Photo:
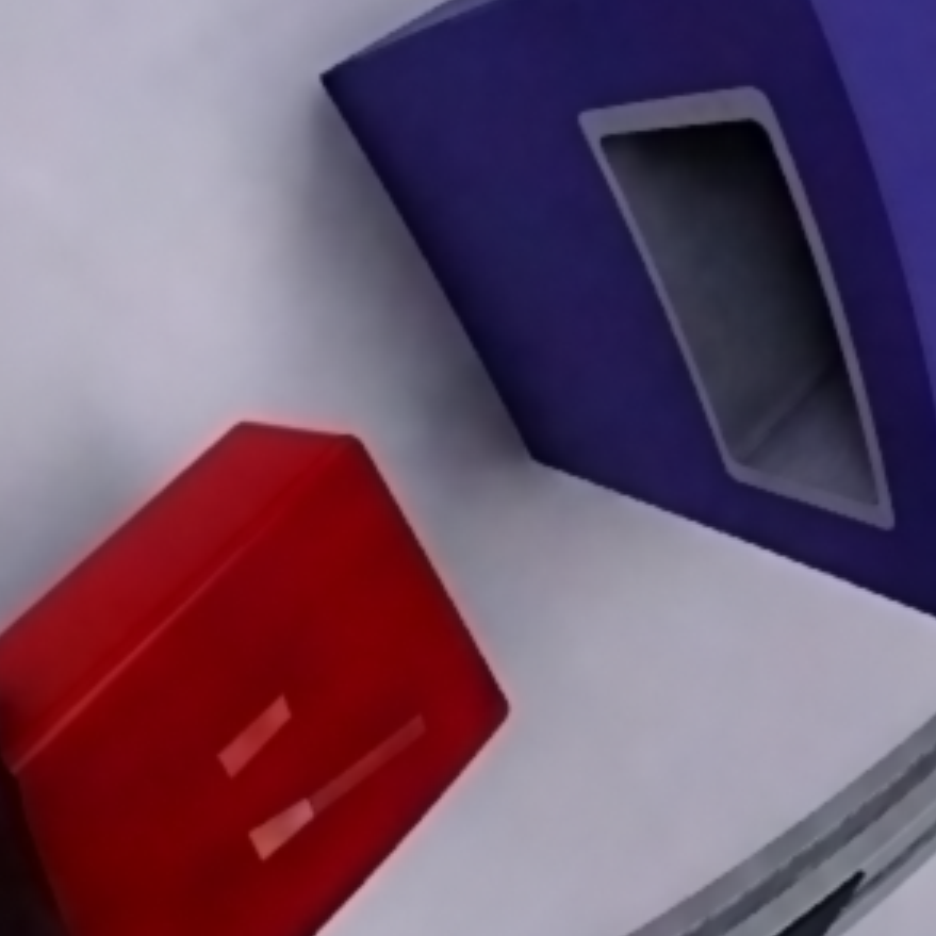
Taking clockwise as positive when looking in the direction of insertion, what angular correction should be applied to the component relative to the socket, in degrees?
-3.6°
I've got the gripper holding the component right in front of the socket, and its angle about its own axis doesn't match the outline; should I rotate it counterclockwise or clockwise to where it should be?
Rotate it 3.6° counterclockwise.
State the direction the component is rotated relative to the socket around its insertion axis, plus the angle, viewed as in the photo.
clockwise, 3.6°
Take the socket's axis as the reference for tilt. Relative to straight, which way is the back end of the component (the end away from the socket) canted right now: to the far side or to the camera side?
Camera side
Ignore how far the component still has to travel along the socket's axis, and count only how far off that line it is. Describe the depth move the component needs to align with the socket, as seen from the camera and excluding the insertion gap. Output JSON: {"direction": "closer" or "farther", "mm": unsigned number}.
{"direction": "closer", "mm": 11.1}
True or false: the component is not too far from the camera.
False
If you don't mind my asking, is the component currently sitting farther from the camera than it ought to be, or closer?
farther
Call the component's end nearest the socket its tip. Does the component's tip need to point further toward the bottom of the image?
Yes
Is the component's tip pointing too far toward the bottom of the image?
No
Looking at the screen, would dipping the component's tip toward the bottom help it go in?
Yes
